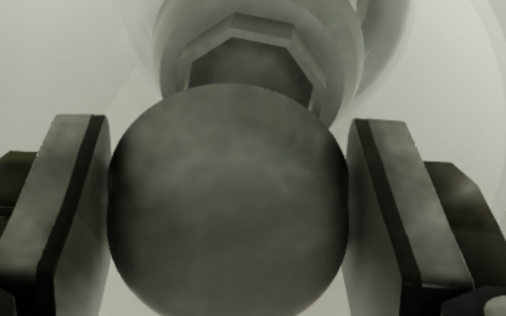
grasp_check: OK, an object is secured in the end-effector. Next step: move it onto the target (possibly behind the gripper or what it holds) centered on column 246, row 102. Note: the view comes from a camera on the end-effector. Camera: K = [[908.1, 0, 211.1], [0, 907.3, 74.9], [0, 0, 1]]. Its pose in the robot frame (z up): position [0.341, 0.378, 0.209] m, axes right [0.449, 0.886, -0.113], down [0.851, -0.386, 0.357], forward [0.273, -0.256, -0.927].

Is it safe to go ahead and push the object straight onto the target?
No. Tilt the object's rear end 5 degrees left, pivoting on its leading end. Then slide it straight on.

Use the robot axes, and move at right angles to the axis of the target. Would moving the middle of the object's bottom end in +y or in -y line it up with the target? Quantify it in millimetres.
+y, 0.1 mm

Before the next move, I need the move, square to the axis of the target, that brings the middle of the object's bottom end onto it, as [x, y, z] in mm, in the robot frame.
[0.0, 0.1, 0.0]

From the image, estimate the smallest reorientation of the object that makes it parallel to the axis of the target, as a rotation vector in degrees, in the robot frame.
[3, -4, 0]

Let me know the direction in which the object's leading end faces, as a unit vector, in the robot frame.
[-0.07, -0.06, -1.00]
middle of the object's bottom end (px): (227, 194)
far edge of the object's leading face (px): (208, 293)
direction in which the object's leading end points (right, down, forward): [0.03, -0.40, 0.92]
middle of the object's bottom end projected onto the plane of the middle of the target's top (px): (246, 102)
